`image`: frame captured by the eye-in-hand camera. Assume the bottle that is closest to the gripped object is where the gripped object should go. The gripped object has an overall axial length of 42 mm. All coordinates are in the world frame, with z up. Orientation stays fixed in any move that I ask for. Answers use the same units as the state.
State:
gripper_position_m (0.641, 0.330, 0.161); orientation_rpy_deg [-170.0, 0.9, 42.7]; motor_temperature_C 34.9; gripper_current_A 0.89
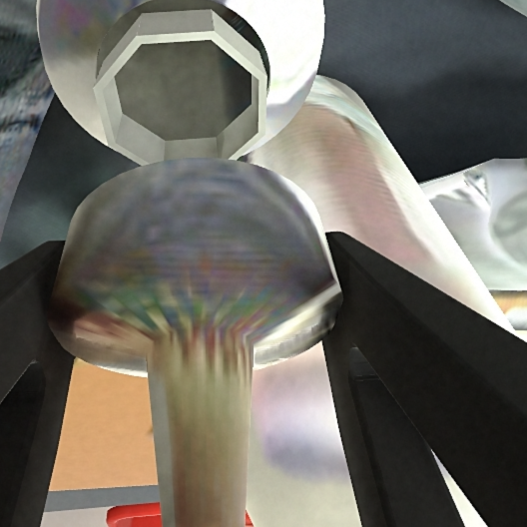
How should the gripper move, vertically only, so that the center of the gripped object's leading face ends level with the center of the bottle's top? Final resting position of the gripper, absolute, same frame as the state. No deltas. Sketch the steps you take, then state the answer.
Now at (0.641, 0.330, 0.161)
Move by (0.000, 0.000, -0.021)
x: 0.641 + 0.000 = 0.641
y: 0.330 + 0.000 = 0.330
z: 0.161 - 0.021 = 0.140
=> (0.641, 0.330, 0.140)
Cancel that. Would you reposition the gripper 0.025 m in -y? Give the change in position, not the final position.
(0.000, -0.025, 0.000)
